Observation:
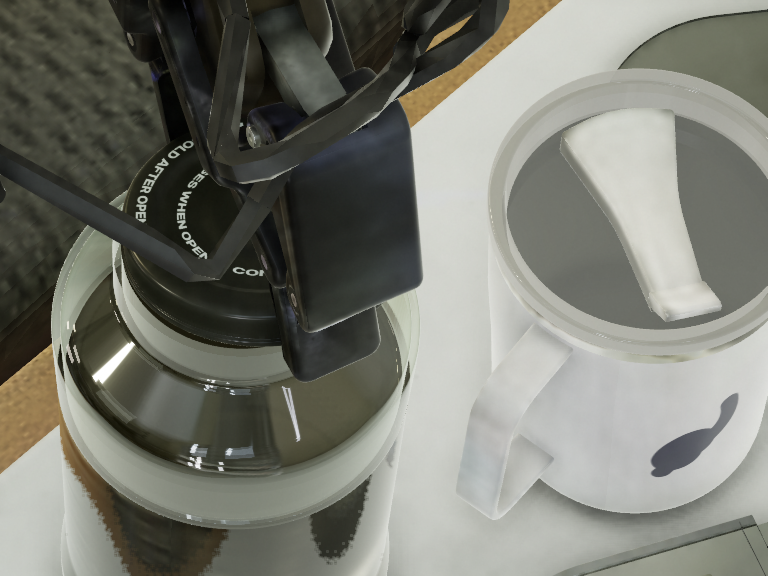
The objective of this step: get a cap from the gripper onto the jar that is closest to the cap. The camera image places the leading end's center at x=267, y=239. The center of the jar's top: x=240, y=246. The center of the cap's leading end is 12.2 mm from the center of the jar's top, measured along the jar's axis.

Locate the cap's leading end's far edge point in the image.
x=275, y=139
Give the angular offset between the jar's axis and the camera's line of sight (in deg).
33°
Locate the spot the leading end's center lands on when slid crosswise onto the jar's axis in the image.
x=242, y=217
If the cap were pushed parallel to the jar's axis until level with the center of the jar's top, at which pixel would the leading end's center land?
x=265, y=267
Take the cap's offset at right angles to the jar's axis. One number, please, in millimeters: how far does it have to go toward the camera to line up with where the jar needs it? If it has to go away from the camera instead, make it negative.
-5.7 mm
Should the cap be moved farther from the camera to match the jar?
Yes
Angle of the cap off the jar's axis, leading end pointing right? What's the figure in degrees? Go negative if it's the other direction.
5
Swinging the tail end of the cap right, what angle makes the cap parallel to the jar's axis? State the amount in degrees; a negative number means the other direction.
5
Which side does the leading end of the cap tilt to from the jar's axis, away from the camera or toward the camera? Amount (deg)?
toward, 12°
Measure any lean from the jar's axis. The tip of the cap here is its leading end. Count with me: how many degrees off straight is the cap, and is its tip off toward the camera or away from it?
12 degrees, toward the camera.
